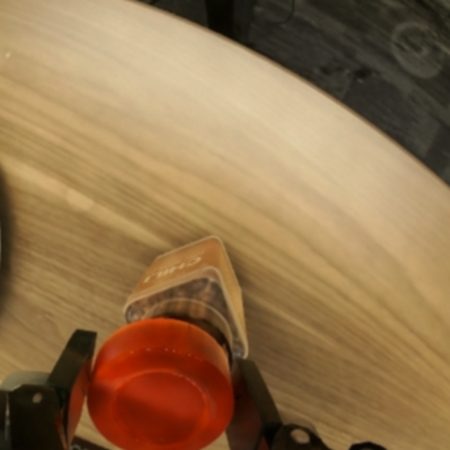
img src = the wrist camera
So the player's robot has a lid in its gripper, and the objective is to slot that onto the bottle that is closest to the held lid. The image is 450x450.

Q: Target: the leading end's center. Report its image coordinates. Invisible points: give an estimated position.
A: (161, 378)
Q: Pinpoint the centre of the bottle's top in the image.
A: (179, 360)
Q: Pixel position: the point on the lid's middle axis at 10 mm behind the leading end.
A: (160, 397)
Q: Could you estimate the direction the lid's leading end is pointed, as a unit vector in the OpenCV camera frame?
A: [-0.03, -0.44, 0.90]
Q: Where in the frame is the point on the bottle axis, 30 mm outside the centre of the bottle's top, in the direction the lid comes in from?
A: (168, 411)
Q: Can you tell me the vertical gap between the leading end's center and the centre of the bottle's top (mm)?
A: 12.6
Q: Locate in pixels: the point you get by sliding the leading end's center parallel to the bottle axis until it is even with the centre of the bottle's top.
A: (166, 359)
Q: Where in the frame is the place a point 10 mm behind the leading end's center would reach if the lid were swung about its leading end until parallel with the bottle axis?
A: (156, 395)
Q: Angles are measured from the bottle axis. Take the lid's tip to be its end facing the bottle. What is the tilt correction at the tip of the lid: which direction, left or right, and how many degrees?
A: Right, 7.6°
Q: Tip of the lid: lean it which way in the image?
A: Right
